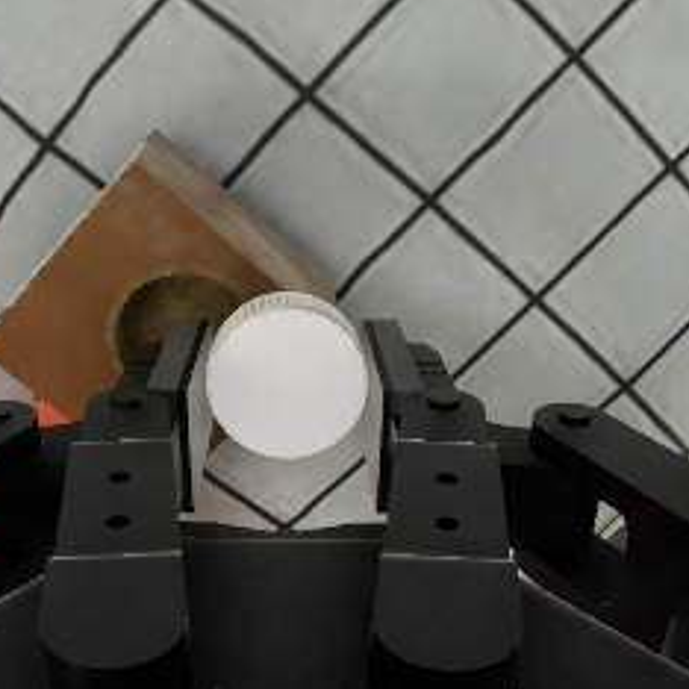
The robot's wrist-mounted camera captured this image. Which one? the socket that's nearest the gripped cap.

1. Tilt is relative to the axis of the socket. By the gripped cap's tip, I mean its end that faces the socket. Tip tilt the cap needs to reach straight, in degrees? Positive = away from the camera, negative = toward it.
-12°
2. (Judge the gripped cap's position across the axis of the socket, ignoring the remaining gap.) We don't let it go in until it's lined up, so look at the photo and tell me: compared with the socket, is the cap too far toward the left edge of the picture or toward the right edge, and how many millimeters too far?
Toward the right edge, 20.5 mm
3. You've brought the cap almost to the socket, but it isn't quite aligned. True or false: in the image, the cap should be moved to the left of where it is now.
True
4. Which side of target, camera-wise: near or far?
Near.
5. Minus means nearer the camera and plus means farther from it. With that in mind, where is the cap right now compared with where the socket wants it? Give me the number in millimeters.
-5.6 mm
